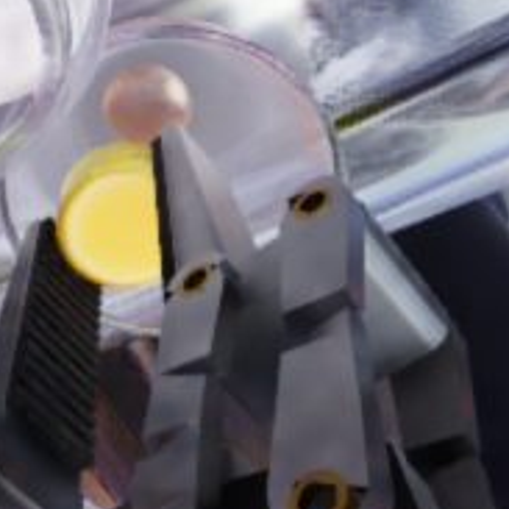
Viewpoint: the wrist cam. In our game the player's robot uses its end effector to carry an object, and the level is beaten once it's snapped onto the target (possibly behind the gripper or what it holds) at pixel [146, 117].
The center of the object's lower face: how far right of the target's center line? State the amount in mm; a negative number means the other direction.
-4.4

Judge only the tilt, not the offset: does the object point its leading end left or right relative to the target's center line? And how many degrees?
Left, 4°

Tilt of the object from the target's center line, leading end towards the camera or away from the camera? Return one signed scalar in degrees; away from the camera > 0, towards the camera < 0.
+1

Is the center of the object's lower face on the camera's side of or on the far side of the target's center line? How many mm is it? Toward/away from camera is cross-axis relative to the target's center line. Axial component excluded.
Far side, 9.1 mm

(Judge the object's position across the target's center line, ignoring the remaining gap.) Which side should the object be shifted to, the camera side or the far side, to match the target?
The camera side, 9.1 mm.

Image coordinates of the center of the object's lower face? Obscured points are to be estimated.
(123, 201)

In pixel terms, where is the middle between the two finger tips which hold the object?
(125, 209)

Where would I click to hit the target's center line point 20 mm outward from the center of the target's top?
(144, 149)

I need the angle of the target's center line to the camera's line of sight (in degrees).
23°

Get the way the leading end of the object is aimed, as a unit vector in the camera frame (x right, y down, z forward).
[-0.03, -0.42, 0.91]

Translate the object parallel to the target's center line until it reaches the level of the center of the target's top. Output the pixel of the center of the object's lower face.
(128, 146)
